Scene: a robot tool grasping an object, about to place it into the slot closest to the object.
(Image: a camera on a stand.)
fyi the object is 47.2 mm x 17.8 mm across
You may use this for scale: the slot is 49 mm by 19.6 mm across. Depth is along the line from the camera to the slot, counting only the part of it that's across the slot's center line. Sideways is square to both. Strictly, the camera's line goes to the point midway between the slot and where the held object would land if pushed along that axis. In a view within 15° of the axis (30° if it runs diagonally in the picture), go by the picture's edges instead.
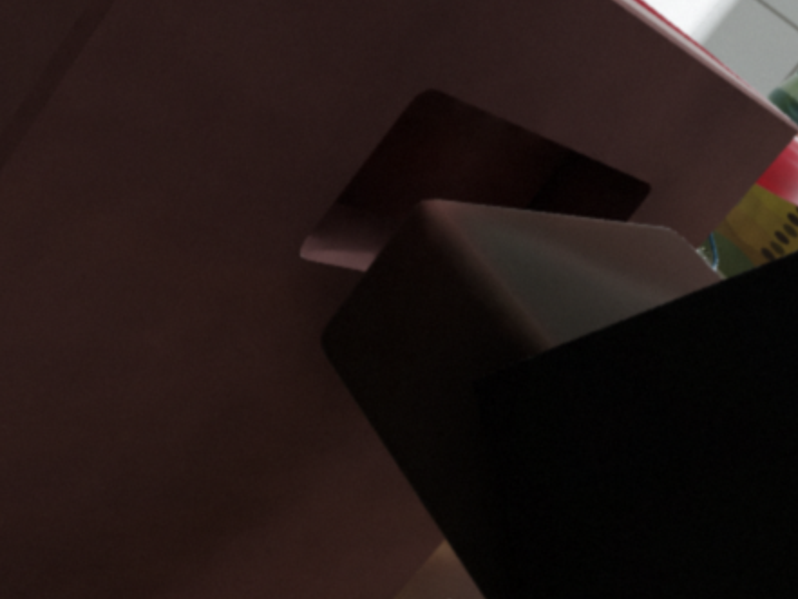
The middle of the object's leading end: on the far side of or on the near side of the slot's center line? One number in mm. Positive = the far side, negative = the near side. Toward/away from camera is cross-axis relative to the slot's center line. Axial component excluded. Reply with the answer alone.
0.8
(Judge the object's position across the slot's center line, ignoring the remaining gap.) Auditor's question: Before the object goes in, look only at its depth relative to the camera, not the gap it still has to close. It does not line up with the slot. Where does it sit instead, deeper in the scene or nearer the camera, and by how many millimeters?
Deeper in the scene, 0.8 mm
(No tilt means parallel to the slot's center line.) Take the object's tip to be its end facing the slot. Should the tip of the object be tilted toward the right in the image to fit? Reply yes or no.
no
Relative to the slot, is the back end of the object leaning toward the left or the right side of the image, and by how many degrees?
Toward the left side, 3 degrees
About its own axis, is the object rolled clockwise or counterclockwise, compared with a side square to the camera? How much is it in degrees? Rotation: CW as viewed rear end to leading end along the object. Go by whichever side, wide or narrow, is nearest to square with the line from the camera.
counterclockwise, 25 deg
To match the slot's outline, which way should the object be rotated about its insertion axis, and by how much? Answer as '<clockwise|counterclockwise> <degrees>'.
clockwise 7
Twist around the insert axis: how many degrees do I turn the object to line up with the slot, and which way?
7°, clockwise
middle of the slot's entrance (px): [500, 216]
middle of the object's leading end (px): [511, 271]
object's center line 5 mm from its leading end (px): [540, 306]
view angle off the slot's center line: 61 deg
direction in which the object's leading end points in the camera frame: [-0.53, -0.64, 0.56]
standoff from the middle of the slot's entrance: 4.9 mm
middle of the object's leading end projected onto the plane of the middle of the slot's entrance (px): [482, 239]
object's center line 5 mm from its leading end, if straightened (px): [542, 304]
